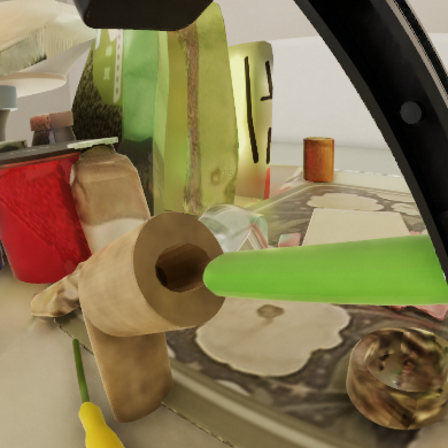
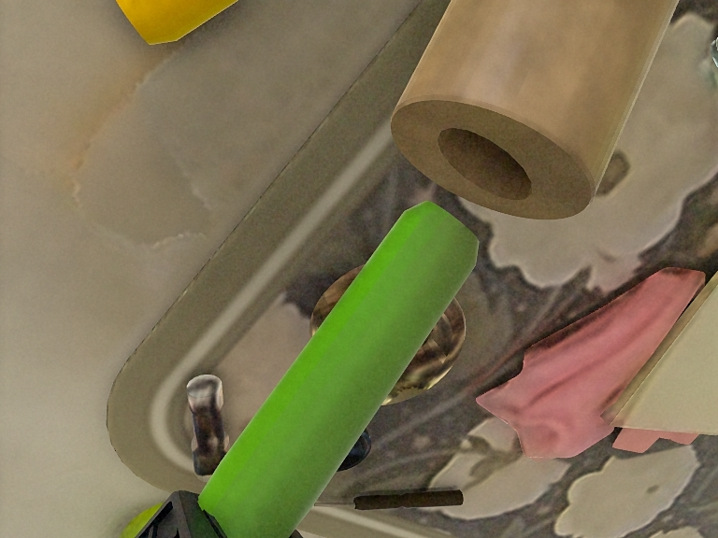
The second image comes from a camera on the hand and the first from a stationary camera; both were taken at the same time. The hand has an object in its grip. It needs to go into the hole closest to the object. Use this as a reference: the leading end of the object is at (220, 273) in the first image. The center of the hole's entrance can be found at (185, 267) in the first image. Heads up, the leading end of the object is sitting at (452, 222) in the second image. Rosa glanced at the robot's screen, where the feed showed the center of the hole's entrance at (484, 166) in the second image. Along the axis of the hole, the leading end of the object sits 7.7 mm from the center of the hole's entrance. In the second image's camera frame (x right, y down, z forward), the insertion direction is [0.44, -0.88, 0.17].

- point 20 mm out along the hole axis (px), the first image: (240, 246)
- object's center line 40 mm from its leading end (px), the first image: (379, 270)
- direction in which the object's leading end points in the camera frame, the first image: [-0.73, 0.10, 0.67]
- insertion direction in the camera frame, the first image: [-0.68, 0.32, 0.66]
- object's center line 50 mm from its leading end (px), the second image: (262, 492)
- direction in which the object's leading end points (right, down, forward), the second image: [0.57, -0.82, 0.00]
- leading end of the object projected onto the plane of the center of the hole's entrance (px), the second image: (473, 178)
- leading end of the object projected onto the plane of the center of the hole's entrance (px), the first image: (200, 279)

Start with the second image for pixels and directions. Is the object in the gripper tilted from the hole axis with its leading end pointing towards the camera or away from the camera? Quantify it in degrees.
towards, 9 degrees

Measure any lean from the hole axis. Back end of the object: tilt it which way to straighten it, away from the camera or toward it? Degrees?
Toward the camera, 9°

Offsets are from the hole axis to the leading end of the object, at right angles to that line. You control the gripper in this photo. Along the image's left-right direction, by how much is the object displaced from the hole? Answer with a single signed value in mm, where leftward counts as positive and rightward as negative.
+0.8 mm

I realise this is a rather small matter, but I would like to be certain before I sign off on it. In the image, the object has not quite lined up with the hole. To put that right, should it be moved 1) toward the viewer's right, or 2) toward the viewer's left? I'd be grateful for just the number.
1

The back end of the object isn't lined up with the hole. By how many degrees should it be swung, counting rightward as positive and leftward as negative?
+10°

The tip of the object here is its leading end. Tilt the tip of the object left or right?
Left

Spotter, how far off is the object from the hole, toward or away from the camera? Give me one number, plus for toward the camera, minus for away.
-5.6 mm

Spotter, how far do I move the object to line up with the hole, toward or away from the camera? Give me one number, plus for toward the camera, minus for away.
+5.6 mm

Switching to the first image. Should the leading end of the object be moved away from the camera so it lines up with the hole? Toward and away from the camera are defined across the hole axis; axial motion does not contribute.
no

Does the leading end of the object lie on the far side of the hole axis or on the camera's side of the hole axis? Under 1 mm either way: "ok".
far side
